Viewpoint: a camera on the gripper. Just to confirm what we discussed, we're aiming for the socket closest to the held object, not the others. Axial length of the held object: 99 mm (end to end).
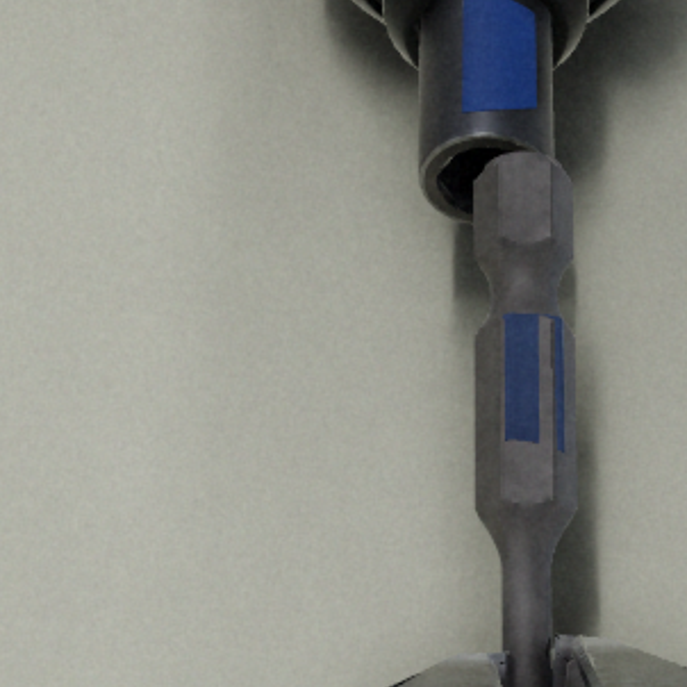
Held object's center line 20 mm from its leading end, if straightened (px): [526, 408]
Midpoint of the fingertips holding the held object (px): [526, 679]
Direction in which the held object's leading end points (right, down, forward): [0.00, -0.99, 0.16]

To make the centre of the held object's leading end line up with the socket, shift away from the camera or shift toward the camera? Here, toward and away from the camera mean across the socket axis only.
Away

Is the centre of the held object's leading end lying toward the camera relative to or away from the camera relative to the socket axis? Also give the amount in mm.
5 mm toward

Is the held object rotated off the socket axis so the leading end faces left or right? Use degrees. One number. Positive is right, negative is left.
0
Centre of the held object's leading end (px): [523, 169]
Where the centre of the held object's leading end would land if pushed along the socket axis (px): [522, 134]
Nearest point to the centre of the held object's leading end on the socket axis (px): [486, 216]
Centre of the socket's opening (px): [486, 182]
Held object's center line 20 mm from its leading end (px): [525, 436]

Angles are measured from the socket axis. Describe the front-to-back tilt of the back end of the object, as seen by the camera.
Leaning away from the camera
